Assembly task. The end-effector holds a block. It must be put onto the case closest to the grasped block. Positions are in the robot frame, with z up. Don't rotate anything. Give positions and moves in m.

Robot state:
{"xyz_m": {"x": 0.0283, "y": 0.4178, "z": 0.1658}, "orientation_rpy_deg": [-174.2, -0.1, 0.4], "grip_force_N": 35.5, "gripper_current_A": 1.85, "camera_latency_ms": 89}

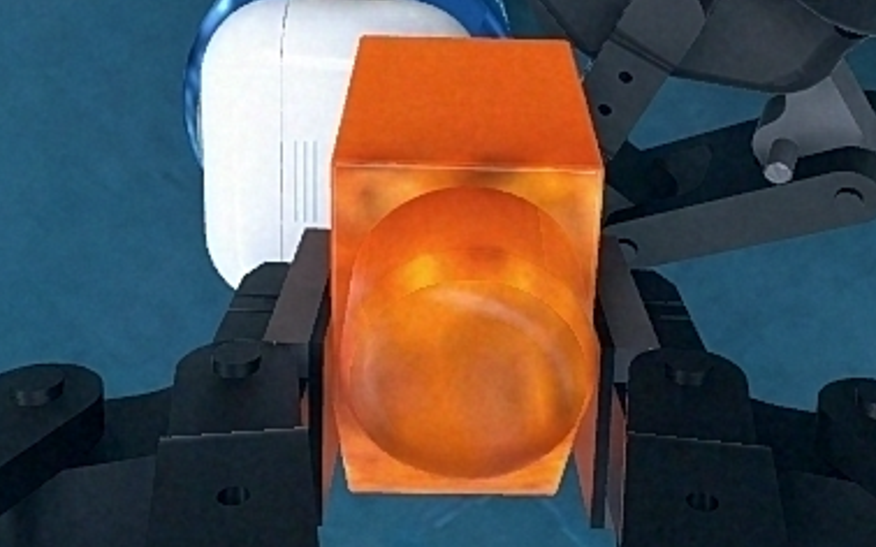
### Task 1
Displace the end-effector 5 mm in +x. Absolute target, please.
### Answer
{"x": 0.0333, "y": 0.4178, "z": 0.1658}
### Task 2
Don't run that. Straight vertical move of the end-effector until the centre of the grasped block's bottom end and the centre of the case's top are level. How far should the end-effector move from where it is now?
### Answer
{"x": 0.0000, "y": 0.0000, "z": -0.0120}
